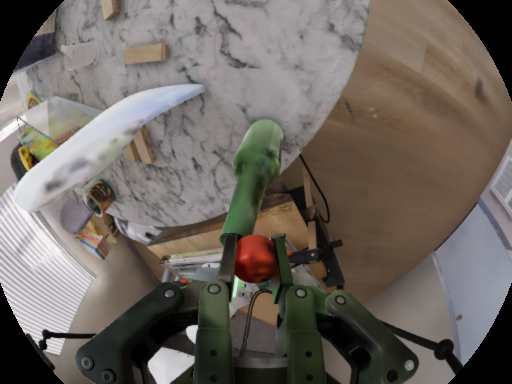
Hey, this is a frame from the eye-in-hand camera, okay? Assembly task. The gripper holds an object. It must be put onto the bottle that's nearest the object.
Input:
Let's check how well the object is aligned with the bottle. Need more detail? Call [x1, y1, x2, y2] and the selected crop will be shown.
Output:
[180, 200, 320, 340]
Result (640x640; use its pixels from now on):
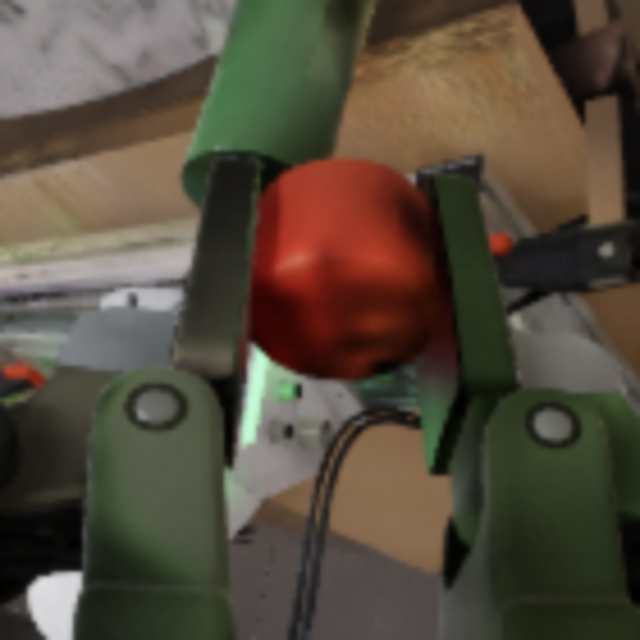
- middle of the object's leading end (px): (342, 226)
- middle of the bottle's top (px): (250, 195)
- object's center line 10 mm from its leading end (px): (343, 278)
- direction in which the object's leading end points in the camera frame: [-0.02, -0.42, 0.91]
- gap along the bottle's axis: 4 mm
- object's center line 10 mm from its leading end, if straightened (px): (330, 289)
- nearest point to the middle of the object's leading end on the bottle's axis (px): (244, 217)
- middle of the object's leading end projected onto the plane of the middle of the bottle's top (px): (346, 204)

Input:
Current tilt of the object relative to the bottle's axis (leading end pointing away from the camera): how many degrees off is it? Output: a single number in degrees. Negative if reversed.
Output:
+16

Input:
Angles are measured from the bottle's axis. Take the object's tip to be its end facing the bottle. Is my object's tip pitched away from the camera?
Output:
Yes.

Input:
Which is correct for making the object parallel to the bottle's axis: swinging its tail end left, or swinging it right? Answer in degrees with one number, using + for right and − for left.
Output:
-7

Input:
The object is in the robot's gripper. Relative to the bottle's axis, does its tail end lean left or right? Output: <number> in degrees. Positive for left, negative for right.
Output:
-7

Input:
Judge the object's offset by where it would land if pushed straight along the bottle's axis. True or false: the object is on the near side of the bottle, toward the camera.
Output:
True

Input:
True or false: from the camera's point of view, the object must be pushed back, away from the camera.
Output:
True
